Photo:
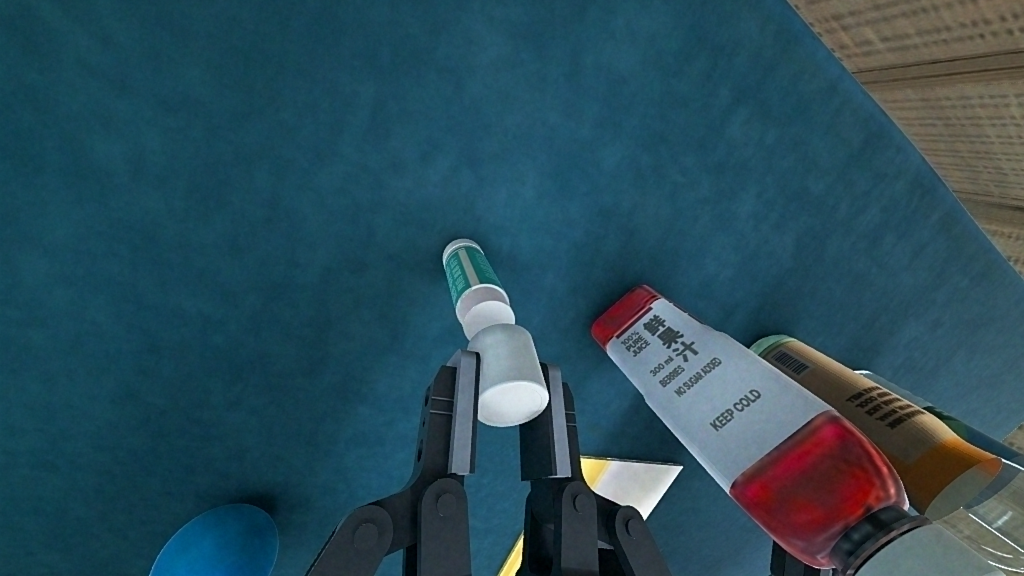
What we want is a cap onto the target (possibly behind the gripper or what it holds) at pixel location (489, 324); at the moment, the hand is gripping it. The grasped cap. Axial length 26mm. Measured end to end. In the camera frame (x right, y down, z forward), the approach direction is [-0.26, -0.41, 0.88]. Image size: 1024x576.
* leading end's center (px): [500, 346]
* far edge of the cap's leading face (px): [509, 365]
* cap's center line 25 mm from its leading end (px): [511, 403]
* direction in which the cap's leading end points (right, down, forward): [-0.17, -0.62, 0.77]
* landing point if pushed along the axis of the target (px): [492, 327]
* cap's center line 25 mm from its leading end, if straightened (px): [518, 390]
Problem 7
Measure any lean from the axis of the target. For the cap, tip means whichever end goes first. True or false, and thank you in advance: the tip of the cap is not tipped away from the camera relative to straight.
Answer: True
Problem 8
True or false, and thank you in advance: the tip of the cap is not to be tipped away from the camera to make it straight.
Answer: False
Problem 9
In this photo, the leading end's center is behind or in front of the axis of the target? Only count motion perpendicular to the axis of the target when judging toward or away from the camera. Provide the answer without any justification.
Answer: behind
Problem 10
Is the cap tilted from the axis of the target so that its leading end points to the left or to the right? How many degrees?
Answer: right, 9 degrees
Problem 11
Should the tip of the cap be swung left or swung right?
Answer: It should be swung left.
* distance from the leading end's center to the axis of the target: 0.002 m
